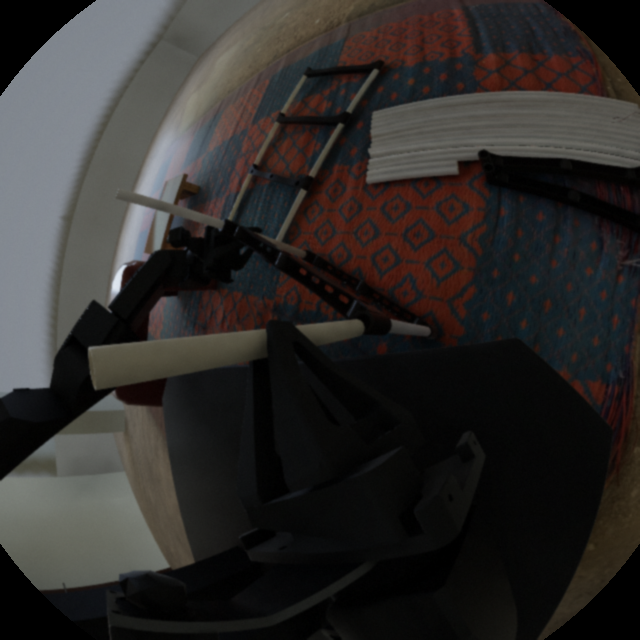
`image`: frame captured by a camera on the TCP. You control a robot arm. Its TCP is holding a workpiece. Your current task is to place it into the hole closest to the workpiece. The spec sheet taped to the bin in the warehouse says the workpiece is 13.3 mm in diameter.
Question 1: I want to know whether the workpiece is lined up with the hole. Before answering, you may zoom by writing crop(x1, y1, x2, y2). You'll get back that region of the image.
crop(300, 290, 400, 390)
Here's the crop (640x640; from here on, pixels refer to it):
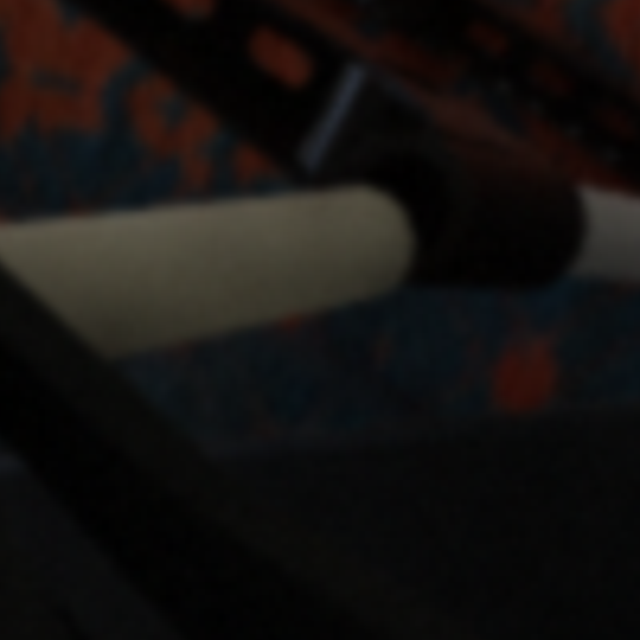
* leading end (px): (362, 242)
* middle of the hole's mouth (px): (402, 206)
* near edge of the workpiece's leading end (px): (413, 249)
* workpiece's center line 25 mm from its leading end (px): (262, 260)
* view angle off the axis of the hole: 30°
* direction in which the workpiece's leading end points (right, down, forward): [0.55, -0.05, 0.83]
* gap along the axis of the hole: 6 mm
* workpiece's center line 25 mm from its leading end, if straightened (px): (244, 229)
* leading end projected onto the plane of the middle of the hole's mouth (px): (389, 246)
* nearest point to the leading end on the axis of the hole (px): (376, 202)
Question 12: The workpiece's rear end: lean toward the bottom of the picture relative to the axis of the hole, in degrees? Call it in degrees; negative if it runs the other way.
7
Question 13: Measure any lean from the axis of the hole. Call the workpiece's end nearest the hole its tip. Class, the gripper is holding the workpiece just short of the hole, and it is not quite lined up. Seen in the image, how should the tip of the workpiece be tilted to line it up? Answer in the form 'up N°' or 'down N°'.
down 7°
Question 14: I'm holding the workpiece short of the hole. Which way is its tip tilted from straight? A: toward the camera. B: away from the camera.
B
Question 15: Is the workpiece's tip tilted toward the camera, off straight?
No.
